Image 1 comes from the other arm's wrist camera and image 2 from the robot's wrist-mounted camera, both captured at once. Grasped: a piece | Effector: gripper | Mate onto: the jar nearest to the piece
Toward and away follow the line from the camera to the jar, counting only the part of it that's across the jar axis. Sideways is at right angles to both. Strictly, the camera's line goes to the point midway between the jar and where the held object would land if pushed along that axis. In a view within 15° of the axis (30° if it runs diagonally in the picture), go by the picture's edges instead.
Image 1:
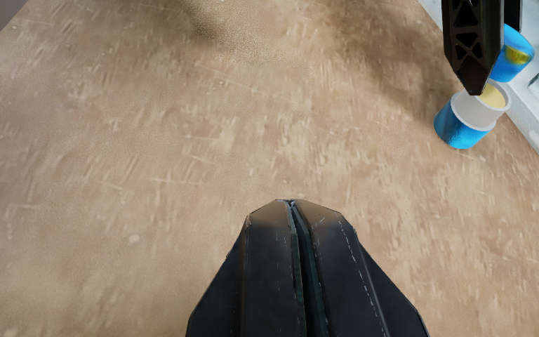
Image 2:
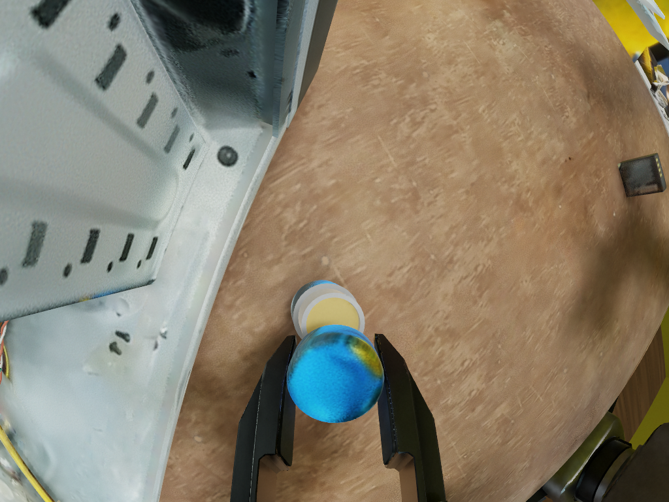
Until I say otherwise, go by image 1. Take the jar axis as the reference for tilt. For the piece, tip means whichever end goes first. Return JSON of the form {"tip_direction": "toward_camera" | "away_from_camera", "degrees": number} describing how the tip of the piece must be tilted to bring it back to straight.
{"tip_direction": "away_from_camera", "degrees": 11}
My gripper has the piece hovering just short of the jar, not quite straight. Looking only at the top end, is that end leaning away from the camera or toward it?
Away from the camera.
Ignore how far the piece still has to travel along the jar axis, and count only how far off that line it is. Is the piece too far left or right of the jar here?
left
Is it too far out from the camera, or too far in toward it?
Too far out from the camera, 2 mm.
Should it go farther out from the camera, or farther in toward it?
Farther in toward the camera, 2 mm.
